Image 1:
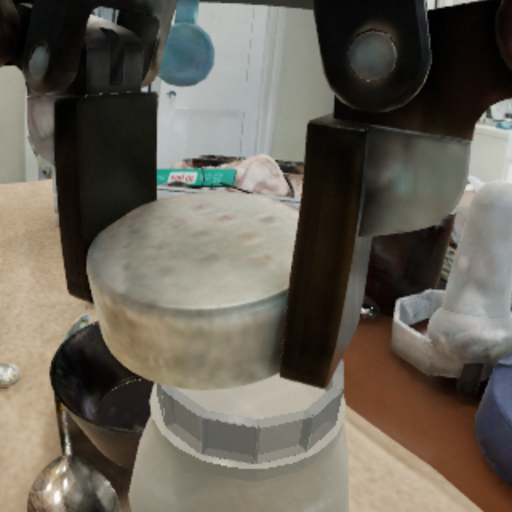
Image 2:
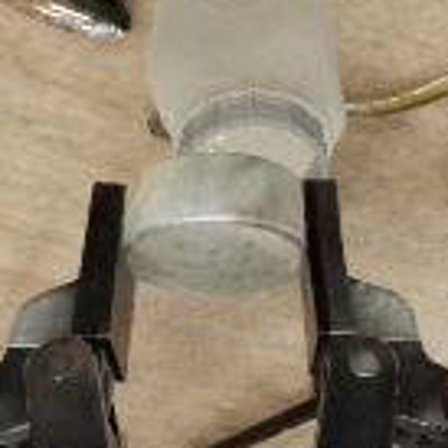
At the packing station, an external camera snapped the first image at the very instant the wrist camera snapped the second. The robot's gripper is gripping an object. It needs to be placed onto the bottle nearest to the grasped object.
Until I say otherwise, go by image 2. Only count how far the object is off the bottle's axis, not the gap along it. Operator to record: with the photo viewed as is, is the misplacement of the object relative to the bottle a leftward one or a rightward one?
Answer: Leftward

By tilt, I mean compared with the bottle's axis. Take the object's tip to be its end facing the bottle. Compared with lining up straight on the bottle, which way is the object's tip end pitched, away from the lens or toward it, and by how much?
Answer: Toward the lens, 10°

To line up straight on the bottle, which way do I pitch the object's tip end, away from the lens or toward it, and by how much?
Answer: Away from the lens, 10°
